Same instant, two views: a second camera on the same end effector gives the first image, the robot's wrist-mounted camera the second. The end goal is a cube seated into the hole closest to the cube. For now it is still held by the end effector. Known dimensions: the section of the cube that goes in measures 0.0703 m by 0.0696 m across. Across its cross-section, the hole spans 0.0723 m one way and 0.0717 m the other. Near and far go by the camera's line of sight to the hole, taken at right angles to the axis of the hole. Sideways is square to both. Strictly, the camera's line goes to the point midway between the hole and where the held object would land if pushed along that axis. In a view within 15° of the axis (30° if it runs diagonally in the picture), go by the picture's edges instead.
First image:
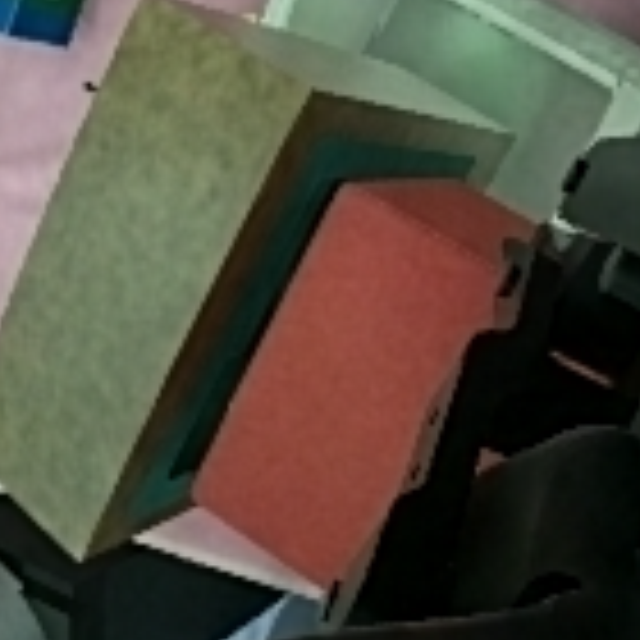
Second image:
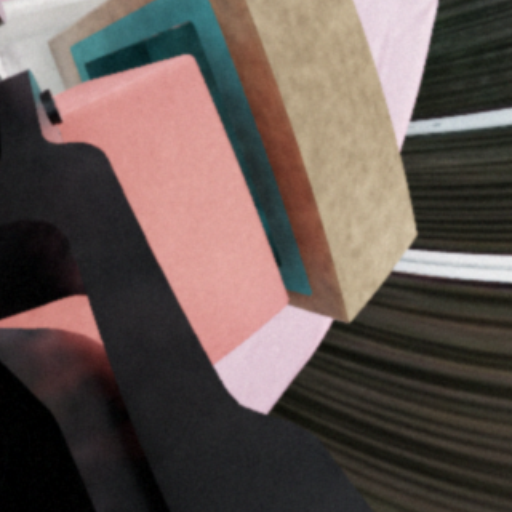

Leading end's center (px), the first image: x=330, y=320
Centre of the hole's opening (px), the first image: x=320, y=320
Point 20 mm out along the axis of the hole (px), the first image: x=391, y=371
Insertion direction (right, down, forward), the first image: [-0.79, -0.53, 0.30]
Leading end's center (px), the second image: x=175, y=177
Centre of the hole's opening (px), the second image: x=166, y=152
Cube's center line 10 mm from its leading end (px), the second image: x=147, y=193
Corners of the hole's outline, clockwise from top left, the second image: x=83, y=63, x=192, y=19, x=283, y=268, x=151, y=228
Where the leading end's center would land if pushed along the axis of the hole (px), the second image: x=190, y=168
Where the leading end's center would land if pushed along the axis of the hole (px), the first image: x=310, y=306

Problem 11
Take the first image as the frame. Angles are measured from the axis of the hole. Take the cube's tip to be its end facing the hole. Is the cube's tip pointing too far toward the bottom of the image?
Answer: Yes

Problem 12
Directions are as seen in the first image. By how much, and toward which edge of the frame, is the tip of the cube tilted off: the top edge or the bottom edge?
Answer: 3° toward the bottom edge

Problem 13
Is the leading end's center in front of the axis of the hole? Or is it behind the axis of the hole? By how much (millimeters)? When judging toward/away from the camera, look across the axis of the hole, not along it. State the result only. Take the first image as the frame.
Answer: In front, 11 mm

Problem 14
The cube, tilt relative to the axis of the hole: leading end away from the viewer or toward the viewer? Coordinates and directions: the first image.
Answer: Toward

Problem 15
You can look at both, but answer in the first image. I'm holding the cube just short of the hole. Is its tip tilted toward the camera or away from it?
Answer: Toward the camera.

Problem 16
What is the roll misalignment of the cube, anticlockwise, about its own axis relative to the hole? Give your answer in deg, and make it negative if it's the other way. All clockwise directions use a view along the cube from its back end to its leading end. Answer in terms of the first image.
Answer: 0

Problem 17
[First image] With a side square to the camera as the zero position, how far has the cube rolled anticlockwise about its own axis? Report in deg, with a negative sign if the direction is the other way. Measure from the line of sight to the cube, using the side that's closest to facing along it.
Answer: 19

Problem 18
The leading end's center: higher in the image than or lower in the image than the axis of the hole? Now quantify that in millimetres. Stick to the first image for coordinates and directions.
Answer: Higher, 1 mm

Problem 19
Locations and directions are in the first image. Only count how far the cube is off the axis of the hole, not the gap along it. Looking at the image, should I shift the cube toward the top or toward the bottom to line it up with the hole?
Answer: Shift it toward the bottom of the image.
